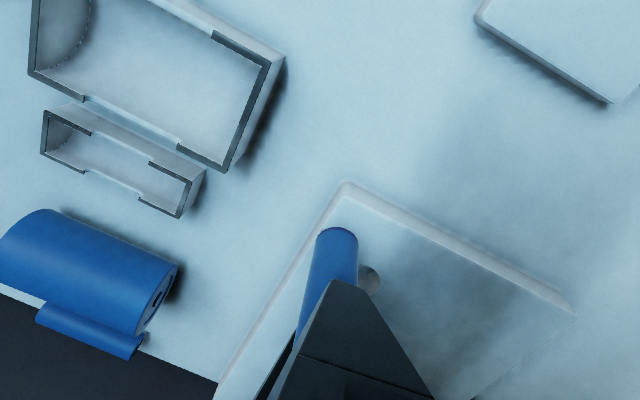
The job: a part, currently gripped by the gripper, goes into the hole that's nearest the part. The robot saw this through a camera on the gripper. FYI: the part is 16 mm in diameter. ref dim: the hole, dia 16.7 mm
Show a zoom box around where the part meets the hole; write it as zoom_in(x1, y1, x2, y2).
zoom_in(210, 150, 410, 350)
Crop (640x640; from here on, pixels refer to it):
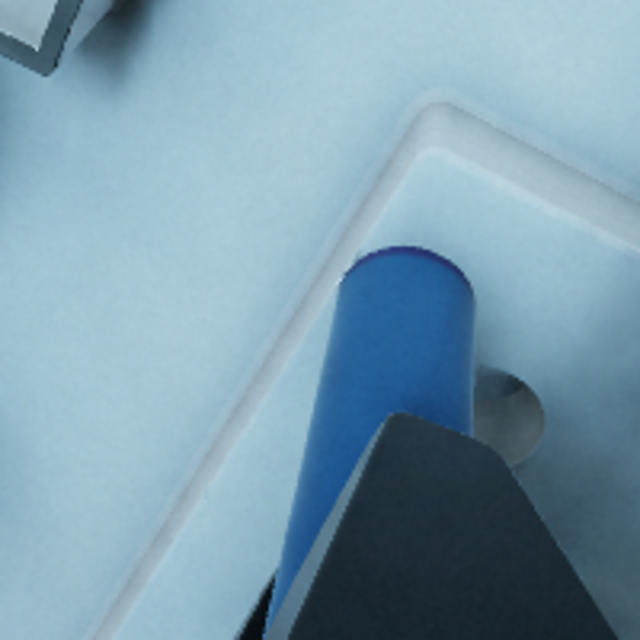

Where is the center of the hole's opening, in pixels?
(475, 421)

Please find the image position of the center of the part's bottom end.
(406, 301)

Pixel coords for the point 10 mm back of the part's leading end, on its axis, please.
(400, 355)

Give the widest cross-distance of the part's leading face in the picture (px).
138

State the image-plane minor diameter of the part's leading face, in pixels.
112

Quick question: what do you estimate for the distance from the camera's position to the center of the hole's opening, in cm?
14.0 cm

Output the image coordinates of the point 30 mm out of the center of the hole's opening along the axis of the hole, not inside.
(473, 623)

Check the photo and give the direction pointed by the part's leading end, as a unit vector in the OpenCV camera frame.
[0.11, -0.47, 0.87]

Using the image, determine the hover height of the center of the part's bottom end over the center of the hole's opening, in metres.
0.0012

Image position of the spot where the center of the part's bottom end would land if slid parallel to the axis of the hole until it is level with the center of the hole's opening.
(407, 296)

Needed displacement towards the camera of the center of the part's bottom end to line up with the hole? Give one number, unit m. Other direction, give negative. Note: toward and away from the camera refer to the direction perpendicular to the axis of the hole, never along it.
-0.0181

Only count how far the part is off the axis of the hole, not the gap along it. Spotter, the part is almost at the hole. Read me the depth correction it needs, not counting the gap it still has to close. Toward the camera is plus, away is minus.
-18.1 mm
